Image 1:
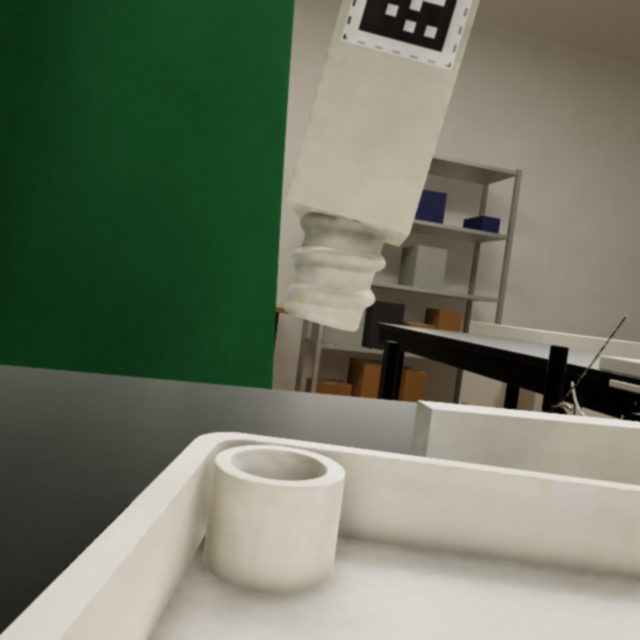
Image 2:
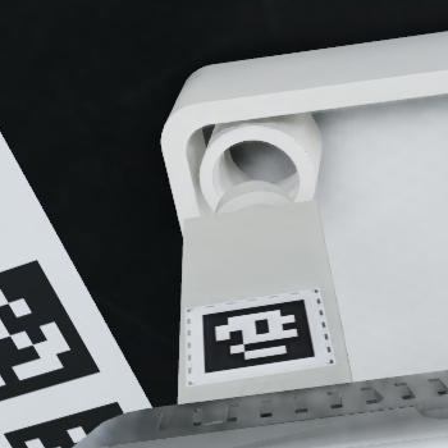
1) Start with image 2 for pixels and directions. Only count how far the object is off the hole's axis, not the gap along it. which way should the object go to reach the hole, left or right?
left
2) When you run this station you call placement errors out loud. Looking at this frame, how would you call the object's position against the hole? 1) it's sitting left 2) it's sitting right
2
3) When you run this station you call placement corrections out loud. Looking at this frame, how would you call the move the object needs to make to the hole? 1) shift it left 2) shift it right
1
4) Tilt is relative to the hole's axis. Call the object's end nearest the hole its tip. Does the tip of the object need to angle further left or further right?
Further right
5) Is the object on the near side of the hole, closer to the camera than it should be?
Yes
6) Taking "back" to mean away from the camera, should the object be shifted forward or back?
back
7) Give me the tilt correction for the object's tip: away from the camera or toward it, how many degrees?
Toward the camera, 3°
